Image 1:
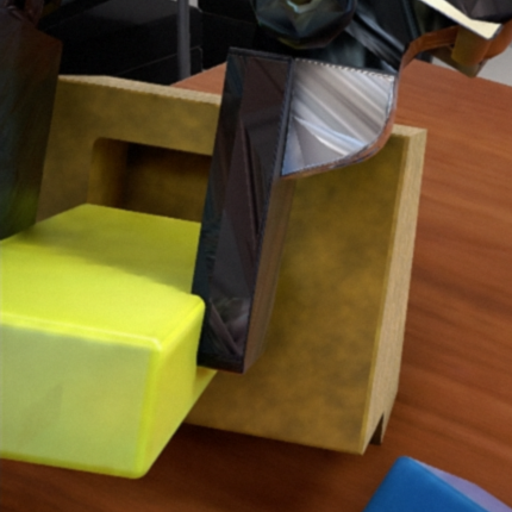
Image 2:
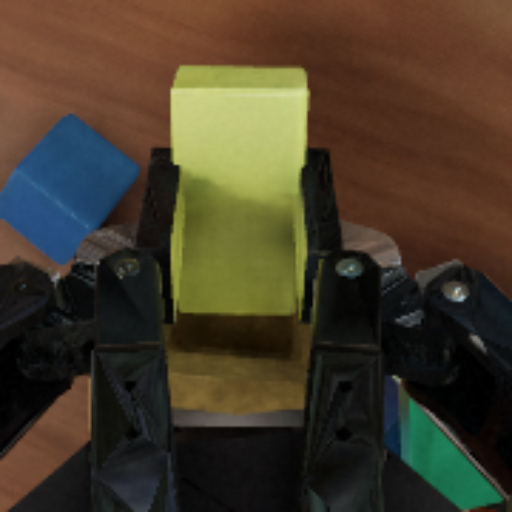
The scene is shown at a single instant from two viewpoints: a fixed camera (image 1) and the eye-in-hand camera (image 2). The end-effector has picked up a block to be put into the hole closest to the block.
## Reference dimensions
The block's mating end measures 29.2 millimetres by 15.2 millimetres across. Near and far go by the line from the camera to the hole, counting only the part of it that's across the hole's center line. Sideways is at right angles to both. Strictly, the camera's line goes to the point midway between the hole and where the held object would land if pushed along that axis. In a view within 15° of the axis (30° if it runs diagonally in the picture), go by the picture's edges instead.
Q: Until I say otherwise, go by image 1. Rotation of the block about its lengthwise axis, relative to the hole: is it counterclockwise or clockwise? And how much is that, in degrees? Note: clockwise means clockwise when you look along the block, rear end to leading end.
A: clockwise, 1°
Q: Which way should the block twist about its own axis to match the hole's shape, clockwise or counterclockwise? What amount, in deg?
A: counterclockwise, 1°
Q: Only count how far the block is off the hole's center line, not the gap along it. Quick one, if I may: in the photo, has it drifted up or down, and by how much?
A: Down, 6.7 mm
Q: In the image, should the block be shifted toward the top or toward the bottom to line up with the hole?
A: Toward the top
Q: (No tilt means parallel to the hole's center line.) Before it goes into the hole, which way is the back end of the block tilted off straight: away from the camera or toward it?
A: The back end is tilted 5° toward the camera.
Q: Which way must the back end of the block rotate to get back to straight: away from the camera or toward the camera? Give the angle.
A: Away from the camera, 5°
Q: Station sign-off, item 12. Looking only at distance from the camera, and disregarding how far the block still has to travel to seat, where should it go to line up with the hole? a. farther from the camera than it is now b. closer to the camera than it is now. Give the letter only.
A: b
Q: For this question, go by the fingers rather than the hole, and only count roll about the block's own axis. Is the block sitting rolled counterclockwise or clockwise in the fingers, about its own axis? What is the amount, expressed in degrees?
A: 0°
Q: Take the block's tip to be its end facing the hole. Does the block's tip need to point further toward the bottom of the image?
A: Yes
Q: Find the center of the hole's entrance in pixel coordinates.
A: (185, 209)
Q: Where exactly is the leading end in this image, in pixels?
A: (168, 263)
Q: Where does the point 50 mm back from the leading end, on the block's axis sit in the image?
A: (42, 361)
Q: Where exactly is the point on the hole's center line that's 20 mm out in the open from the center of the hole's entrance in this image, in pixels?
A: (134, 228)
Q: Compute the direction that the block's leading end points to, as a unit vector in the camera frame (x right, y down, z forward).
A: [-0.01, -0.21, 0.98]
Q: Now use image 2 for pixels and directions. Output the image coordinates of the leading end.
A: (238, 298)
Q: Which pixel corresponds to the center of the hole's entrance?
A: (235, 332)
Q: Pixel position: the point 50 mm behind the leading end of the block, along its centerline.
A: (240, 119)
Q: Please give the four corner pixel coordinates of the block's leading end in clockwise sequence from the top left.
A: (182, 279), (294, 281), (297, 317), (178, 315)
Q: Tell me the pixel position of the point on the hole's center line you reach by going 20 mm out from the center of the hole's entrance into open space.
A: (245, 268)
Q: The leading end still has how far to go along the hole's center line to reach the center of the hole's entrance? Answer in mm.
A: 4.7 mm
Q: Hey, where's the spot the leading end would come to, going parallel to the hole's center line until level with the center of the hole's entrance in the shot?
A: (236, 312)
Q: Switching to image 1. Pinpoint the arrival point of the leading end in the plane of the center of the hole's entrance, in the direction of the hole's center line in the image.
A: (179, 258)
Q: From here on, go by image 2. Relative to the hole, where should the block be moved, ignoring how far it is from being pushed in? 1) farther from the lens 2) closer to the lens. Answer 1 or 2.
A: 2
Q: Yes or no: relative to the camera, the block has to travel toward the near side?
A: Yes
